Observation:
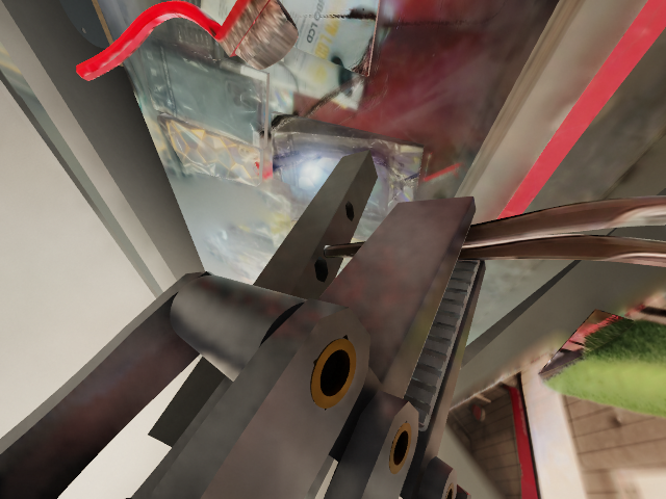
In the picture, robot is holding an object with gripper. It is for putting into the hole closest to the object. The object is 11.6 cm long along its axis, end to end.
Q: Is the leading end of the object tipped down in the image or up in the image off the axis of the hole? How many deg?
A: up, 1°
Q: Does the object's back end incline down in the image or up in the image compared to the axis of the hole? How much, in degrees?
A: down, 1°
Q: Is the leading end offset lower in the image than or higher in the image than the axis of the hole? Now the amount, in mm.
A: higher, 7.3 mm
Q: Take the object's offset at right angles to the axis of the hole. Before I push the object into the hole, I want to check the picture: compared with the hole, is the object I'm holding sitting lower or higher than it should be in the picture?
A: higher
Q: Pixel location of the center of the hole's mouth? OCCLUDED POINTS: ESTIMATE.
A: (321,269)
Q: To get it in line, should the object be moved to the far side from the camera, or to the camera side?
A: To the camera side, 2.0 mm.
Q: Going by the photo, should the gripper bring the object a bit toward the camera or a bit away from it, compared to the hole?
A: A bit toward the camera, 2.0 mm.
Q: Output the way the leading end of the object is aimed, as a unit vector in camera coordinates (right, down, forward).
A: [-0.83, 0.05, 0.55]
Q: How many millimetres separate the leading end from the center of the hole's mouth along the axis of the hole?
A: 1.5 mm
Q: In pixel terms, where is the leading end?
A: (326,251)
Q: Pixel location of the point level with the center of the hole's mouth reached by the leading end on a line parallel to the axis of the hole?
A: (323,252)
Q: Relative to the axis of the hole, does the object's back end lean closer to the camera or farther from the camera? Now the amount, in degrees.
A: closer, 5°
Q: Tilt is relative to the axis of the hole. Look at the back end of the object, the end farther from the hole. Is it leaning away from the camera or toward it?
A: Toward it
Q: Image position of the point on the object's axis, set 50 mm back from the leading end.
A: (457,244)
